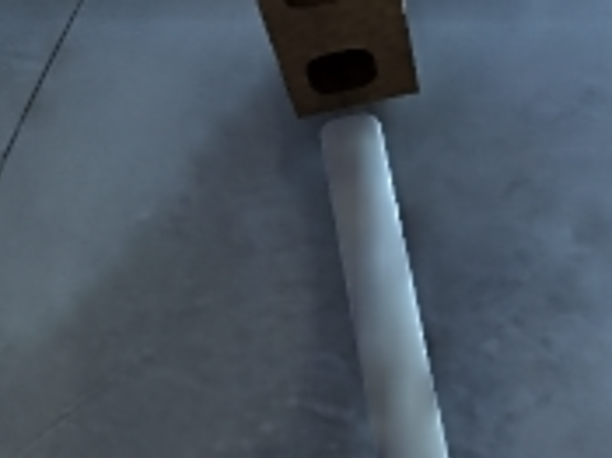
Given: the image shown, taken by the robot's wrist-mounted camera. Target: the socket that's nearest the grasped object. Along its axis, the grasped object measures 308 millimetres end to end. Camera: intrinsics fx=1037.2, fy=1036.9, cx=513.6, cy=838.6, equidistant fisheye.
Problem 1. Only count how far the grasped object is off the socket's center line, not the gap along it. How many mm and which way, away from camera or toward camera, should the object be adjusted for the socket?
5.3 mm toward the camera.
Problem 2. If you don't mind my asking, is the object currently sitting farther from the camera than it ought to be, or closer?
farther
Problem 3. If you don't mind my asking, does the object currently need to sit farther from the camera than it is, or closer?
closer
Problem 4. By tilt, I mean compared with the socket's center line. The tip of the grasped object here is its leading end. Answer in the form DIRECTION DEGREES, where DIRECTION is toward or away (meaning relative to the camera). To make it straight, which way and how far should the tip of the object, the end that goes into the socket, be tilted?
away 6
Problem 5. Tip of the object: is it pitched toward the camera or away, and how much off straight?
Toward, 6°
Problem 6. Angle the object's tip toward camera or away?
away
